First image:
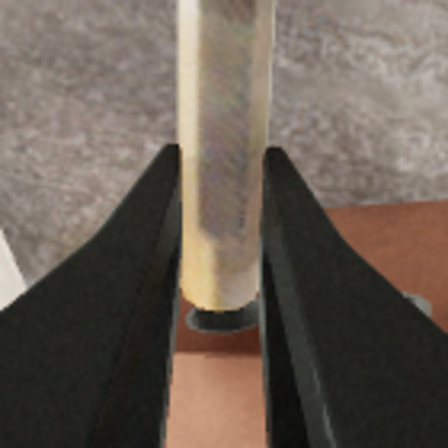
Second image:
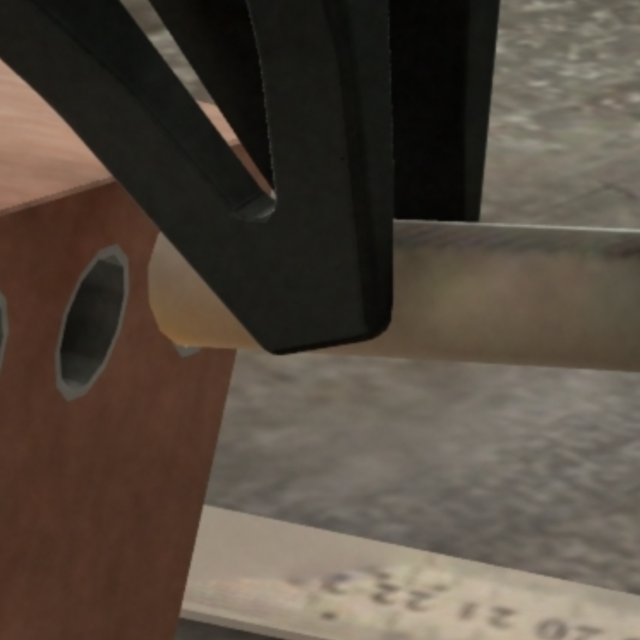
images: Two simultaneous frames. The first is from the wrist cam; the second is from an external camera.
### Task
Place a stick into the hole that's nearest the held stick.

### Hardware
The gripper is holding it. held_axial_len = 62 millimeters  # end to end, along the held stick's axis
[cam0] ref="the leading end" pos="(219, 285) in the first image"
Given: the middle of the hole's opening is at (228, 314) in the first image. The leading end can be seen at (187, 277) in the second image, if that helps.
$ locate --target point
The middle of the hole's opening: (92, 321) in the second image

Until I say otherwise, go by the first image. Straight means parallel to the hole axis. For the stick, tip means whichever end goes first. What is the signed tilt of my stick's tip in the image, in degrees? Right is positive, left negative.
-7°
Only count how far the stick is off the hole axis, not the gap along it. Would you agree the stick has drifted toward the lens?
Yes
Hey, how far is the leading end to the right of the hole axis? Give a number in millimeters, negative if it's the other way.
-1
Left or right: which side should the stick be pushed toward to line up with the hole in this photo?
right
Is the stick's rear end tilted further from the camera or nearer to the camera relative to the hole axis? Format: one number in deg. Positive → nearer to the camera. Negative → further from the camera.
18
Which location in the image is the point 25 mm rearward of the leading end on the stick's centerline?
(221, 168)
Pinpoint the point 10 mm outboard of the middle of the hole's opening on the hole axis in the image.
(221, 267)
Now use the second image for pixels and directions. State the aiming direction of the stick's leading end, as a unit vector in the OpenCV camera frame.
[-0.79, -0.06, 0.61]
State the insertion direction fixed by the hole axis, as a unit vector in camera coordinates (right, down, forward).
[-0.88, -0.29, 0.37]
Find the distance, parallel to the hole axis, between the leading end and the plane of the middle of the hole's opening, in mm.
10 mm
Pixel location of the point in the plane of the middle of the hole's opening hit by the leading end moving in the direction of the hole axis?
(100, 251)
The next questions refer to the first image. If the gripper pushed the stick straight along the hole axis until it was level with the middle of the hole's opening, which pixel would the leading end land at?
(226, 333)
